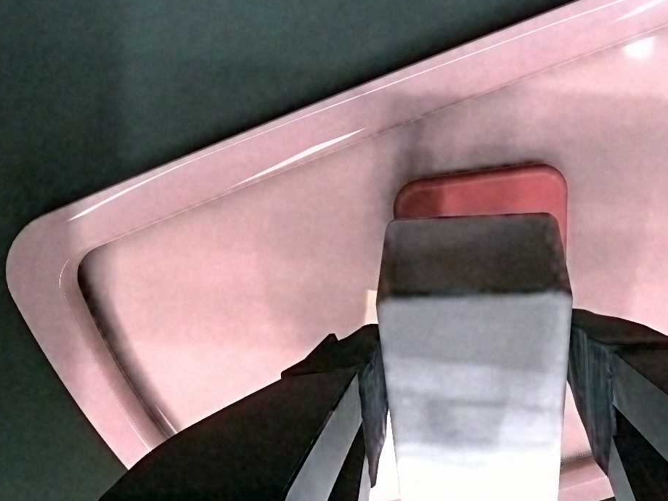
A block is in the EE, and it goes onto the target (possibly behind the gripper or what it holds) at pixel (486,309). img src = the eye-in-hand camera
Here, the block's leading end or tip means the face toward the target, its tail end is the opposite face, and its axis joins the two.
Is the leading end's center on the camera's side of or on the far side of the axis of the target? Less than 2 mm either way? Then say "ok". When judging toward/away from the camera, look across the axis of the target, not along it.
camera's side

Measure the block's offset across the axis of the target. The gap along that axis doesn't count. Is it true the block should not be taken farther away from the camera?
No

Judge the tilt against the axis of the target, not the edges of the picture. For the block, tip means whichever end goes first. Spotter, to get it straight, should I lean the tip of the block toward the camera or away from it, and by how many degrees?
Away from the camera, 3°

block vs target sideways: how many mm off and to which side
6 mm, left

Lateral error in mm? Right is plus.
-6 mm

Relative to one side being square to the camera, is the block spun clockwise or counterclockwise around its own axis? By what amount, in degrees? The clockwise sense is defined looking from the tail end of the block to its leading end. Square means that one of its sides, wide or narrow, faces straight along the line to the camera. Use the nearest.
0 degrees

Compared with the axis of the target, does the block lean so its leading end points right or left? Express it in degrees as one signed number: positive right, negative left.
8

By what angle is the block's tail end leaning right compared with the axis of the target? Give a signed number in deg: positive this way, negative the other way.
-8

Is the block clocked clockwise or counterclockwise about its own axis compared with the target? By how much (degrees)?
clockwise, 1 degree

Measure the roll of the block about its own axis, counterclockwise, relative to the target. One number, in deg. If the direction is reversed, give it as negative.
-1

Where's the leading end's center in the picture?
[474, 355]

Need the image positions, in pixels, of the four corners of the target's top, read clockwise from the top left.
[389, 187], [570, 163], [565, 408], [418, 427]

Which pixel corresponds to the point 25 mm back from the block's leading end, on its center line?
[477, 446]

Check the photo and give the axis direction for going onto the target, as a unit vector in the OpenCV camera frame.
[-0.06, -0.55, 0.84]

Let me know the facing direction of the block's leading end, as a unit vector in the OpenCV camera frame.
[0.07, -0.62, 0.78]

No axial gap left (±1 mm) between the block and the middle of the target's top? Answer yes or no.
no

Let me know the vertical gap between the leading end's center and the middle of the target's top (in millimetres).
37 mm

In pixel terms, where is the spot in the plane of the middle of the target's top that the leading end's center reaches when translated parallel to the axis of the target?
[451, 264]
